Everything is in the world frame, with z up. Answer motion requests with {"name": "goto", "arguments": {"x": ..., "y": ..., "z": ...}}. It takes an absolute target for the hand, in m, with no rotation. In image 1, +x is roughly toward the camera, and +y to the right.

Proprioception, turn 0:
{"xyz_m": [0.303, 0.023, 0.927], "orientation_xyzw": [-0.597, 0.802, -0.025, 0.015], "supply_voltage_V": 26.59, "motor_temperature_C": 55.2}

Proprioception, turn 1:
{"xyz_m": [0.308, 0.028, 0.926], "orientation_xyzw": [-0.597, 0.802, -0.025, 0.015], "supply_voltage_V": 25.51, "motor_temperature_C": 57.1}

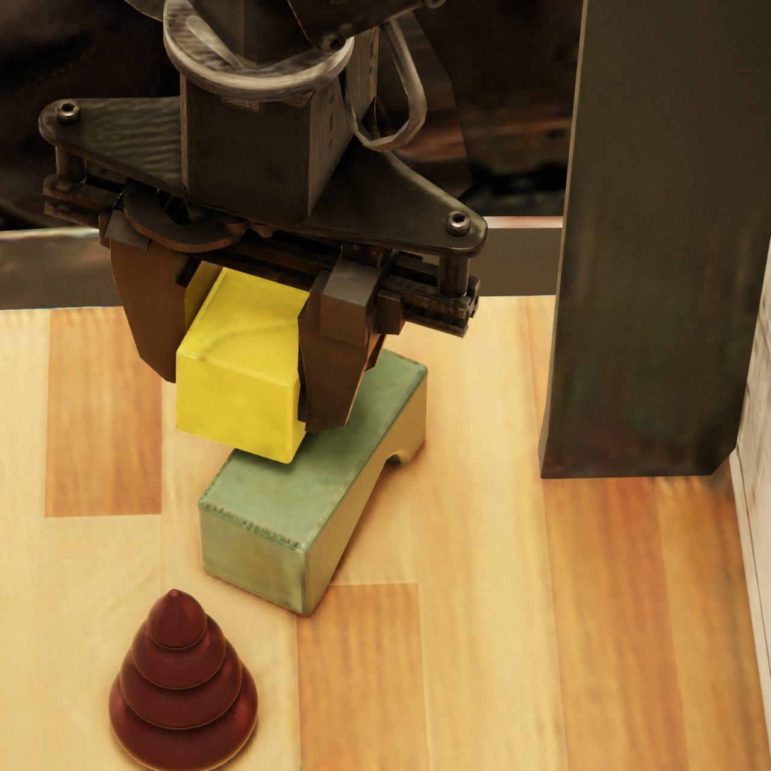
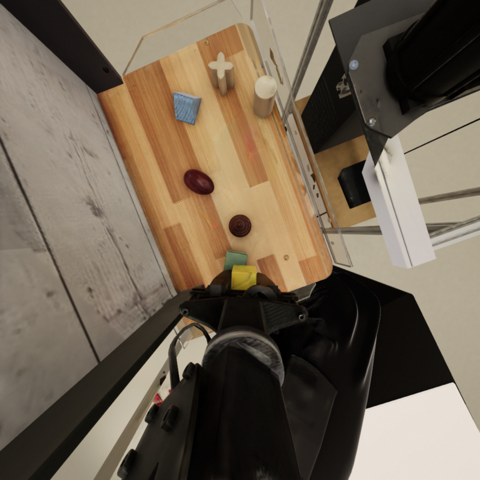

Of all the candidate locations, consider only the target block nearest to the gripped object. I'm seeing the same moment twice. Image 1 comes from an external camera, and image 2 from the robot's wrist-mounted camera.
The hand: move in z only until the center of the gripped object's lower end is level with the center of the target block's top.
{"name": "goto", "arguments": {"x": 0.308, "y": 0.028, "z": 0.921}}
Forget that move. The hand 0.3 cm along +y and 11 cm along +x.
{"name": "goto", "arguments": {"x": 0.418, "y": 0.031, "z": 0.926}}
